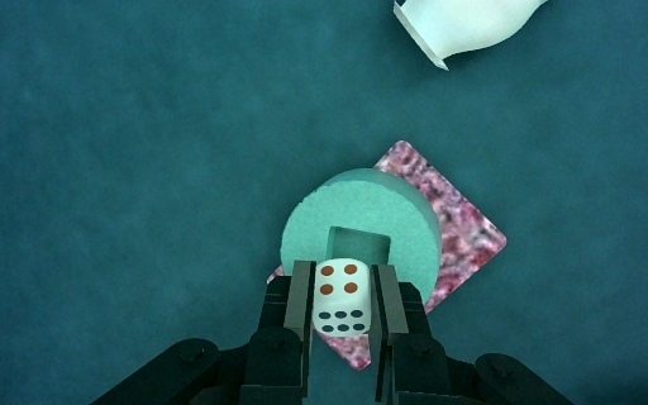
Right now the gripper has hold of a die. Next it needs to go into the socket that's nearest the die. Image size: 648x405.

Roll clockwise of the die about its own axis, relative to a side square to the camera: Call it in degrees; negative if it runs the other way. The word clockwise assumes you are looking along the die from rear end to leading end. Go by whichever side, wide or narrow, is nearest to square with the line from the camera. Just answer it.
-8
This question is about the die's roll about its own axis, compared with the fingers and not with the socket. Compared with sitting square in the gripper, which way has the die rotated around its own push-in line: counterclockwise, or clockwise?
It has rotated counterclockwise, by 10 degrees.
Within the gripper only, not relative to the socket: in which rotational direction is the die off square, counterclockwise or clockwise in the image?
Counterclockwise
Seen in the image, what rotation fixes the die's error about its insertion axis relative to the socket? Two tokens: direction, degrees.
clockwise 9
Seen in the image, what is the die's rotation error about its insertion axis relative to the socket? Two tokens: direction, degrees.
anticlockwise 9
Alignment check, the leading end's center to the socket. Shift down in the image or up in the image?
down
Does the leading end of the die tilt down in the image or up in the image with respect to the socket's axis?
up
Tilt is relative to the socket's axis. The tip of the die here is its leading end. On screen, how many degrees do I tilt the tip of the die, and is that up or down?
29°, down
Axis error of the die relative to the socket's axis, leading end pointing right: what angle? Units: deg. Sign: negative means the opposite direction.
-10
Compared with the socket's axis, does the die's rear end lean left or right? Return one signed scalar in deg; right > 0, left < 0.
10
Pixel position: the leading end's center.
(343, 275)
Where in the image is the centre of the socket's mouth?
(356, 260)
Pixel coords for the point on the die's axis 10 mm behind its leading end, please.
(342, 300)
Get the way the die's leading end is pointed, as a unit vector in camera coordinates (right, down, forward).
[0.06, -0.68, 0.73]
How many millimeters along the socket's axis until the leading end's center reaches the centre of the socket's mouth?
22 mm
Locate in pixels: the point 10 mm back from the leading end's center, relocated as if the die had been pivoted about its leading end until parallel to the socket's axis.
(335, 286)
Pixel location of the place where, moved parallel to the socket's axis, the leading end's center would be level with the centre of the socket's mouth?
(356, 253)
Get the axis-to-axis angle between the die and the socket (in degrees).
31°
